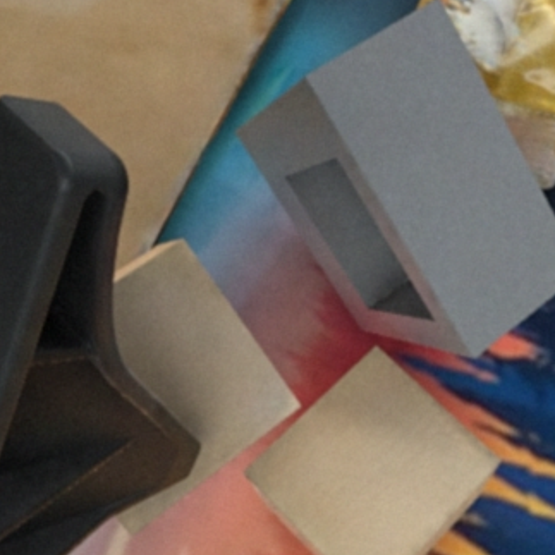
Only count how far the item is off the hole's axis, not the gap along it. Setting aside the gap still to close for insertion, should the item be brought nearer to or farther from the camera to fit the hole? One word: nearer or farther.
farther
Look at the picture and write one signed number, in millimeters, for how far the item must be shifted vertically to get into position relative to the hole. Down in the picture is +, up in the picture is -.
+3.7 mm
